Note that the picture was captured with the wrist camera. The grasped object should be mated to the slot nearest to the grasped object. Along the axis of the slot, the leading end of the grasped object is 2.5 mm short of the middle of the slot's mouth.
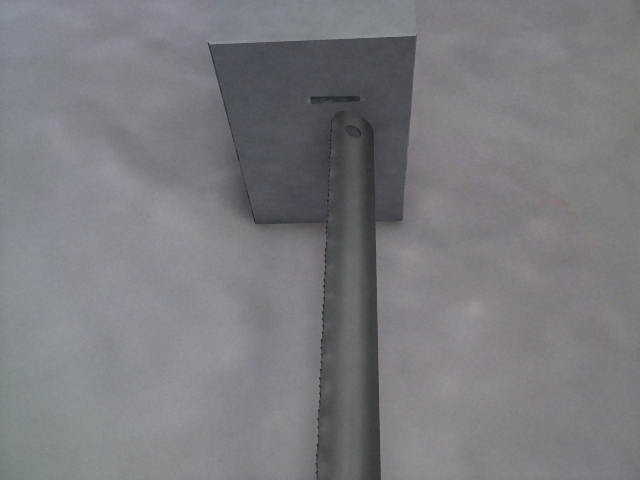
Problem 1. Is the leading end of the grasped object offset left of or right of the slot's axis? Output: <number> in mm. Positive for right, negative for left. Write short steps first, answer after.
Leading end at [352, 113], slot at [335, 100]
Gap along the axis ≈ 2.5 mm
Pushed straight in, it lands at [352, 105]
Its miss has a component of 17.4 px right
Scale that way ≈ 4.29 px/mm
Offset = 17.4 / 4.29 = 4.1 mm
Answer: +4.1
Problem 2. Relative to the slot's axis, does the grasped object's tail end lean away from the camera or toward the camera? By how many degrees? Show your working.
If it were straight, the grasped object would be seen about 45° from end-on
It's seen about 39° from end-on
Its tail end leans 45 - 39 = 6° toward the camera, so its leading end points away from the camera
Answer: 6° toward
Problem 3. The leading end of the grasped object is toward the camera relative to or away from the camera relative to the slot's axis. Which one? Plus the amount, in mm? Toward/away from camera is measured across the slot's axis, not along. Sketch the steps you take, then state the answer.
Leading end at [352, 113], slot at [335, 100]
Gap along the axis ≈ 2.5 mm
Pushed straight in, it lands at [352, 105]
Its miss has a component of 5.5 px away from the camera
Scale that way ≈ 3.13 px/mm
Offset = 5.5 / 3.13 = 1.8 mm
Answer: 1.8 mm away
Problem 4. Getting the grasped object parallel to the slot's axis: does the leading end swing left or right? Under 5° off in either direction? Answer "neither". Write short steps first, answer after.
Leading end at [352, 113]
50 mm back along its center line: [351, 290]
If it were straight, that would be at [355, 305]
The difference has a component of 5.1 px left
At about 5.4 px/mm, that's 5.1 / 5.4 = 0.9 mm
Its tail end leans asin(0.9 / 50) = 1° that way, so its leading end points right
Answer: neither
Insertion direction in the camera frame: [0.02, -0.83, 0.55]
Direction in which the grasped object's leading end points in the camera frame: [0.04, -0.77, 0.63]
